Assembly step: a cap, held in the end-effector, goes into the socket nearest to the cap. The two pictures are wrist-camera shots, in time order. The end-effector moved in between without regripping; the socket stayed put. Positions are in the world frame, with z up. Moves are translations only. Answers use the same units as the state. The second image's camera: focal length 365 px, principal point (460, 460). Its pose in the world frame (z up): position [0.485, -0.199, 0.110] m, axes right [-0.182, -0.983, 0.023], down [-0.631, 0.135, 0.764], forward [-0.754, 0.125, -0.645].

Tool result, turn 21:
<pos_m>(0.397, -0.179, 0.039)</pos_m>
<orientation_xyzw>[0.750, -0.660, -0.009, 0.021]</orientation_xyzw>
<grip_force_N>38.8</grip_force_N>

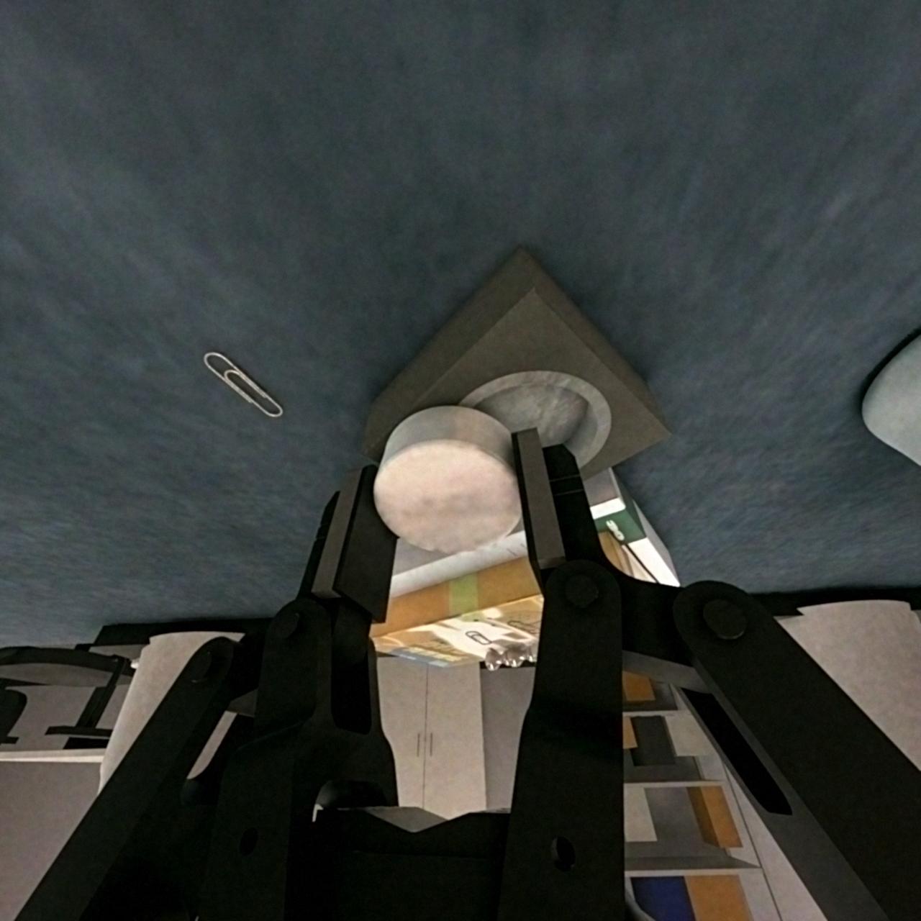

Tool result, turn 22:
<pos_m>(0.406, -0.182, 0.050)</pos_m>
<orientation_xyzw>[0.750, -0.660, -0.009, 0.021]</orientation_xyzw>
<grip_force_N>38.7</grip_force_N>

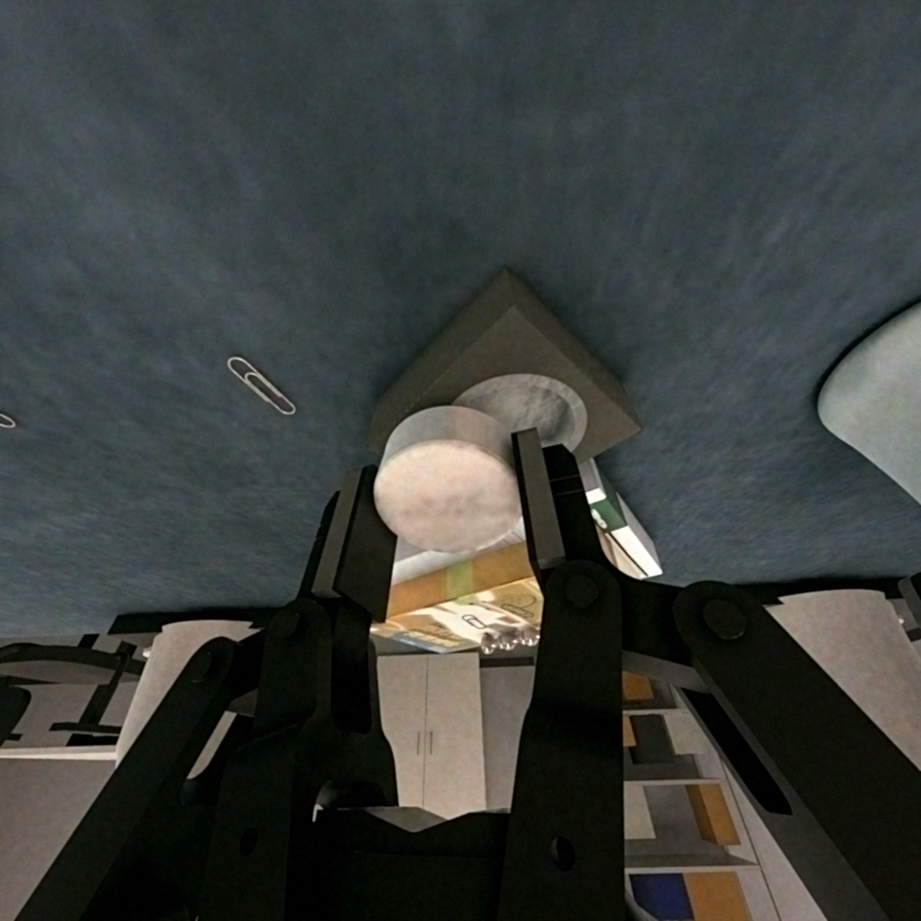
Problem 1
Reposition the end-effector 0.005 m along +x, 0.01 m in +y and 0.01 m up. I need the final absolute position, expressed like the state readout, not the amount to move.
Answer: (0.411, -0.172, 0.060)
